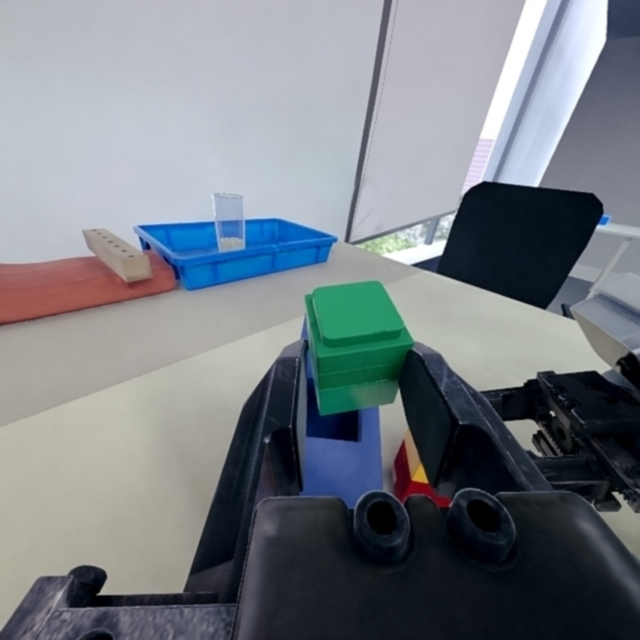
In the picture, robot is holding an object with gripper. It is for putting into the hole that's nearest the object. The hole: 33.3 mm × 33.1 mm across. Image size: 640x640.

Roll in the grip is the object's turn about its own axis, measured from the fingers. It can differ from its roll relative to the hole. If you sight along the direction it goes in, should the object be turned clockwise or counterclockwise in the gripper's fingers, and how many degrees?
Clockwise, 8.9 degrees
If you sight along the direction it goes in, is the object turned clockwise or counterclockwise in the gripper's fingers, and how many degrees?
Counterclockwise, 8.9 degrees
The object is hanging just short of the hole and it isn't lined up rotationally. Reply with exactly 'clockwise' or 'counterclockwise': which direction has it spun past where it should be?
counterclockwise
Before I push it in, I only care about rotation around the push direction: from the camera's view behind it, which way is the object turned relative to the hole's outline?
Counterclockwise
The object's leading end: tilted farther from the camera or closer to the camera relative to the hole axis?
Closer
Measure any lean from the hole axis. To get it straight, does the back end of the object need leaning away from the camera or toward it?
Toward the camera
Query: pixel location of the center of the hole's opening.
(330, 407)
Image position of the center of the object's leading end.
(348, 377)
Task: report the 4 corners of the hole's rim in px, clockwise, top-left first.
(305, 377), (362, 382), (361, 442), (295, 435)
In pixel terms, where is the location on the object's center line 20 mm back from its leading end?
(351, 349)
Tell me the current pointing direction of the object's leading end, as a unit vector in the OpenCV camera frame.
[0.02, 0.72, 0.69]
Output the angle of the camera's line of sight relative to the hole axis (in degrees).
23.6
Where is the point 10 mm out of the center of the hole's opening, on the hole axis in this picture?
(330, 398)
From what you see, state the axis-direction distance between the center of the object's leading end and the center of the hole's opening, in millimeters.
30.6
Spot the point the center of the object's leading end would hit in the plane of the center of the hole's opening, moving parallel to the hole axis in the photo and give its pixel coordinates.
(345, 406)
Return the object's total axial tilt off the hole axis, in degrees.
4.1
